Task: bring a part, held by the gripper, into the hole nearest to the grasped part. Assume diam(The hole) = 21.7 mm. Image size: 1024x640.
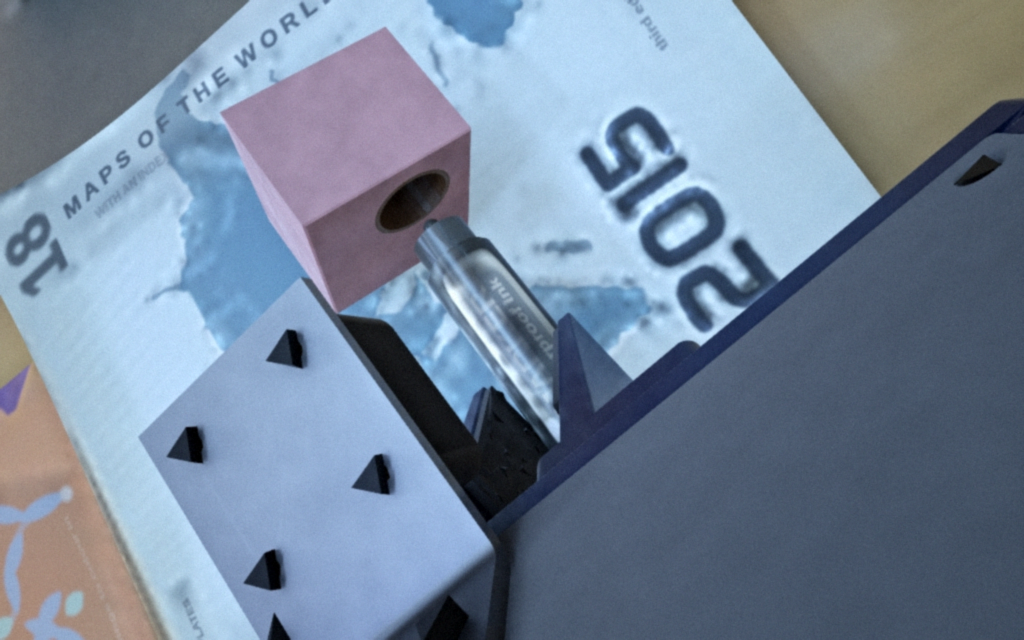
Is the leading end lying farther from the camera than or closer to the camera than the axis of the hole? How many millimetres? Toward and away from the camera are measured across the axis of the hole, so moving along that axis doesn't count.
Farther, 0.1 mm
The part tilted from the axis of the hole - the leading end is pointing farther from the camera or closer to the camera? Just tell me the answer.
Farther
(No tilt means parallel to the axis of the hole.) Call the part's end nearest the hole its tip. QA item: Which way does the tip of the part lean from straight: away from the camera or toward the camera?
The tip leans 3° away from the camera.
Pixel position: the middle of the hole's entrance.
(413, 202)
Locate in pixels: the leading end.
(427, 221)
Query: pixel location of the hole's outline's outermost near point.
(401, 187)
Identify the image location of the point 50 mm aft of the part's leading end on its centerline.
(535, 362)
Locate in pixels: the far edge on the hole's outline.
(423, 215)
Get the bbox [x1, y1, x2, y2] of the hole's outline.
[379, 173, 445, 229]
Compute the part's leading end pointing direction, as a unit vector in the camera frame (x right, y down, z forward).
[-0.58, -0.75, 0.31]
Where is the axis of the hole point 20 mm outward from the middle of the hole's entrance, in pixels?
(455, 255)
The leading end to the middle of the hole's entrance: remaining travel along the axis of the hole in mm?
7.0 mm
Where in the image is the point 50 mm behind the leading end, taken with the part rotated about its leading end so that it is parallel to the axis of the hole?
(539, 363)
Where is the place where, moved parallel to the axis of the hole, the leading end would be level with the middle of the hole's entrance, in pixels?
(412, 202)
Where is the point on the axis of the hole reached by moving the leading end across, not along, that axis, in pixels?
(427, 220)
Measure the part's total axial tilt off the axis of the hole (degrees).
3°
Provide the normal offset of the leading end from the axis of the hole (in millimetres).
0.2 mm
